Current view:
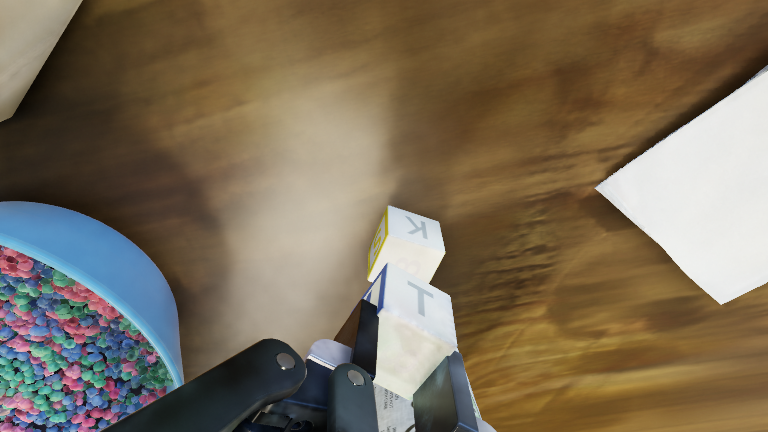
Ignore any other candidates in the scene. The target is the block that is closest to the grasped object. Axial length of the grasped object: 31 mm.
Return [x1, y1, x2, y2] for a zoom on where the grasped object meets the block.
[270, 192, 510, 432]
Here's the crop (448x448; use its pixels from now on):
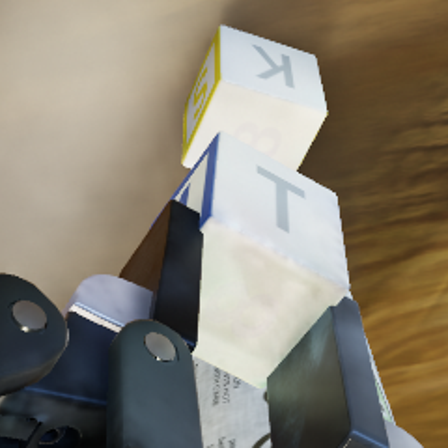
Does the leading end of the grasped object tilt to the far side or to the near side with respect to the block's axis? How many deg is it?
7° to the far side
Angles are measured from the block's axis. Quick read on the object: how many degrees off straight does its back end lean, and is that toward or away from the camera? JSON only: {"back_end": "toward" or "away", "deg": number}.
{"back_end": "toward", "deg": 7}
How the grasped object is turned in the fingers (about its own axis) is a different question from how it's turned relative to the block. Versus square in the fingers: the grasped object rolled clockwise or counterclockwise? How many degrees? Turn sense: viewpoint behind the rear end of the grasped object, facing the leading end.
0°
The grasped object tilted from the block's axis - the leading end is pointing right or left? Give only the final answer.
right
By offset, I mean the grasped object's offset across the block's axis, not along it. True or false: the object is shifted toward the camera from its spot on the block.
True
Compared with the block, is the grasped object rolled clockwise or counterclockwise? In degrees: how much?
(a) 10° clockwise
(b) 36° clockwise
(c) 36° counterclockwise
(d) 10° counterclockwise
a
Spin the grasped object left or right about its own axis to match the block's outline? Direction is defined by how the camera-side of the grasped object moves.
left
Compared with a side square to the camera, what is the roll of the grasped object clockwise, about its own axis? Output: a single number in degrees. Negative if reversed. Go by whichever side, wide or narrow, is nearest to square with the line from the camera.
31
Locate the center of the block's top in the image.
(253, 140)
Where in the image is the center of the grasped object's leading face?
(242, 209)
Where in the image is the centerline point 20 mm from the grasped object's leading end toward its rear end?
(240, 268)
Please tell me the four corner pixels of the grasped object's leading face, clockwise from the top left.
(219, 126), (338, 193), (263, 286), (148, 226)
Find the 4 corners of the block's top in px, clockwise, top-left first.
(220, 77), (330, 112), (284, 197), (179, 167)
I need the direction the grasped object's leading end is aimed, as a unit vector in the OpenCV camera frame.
[0.05, -0.40, 0.92]
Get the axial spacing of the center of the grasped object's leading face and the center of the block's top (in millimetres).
34.7
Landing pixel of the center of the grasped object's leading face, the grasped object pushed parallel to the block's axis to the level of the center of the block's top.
(237, 118)
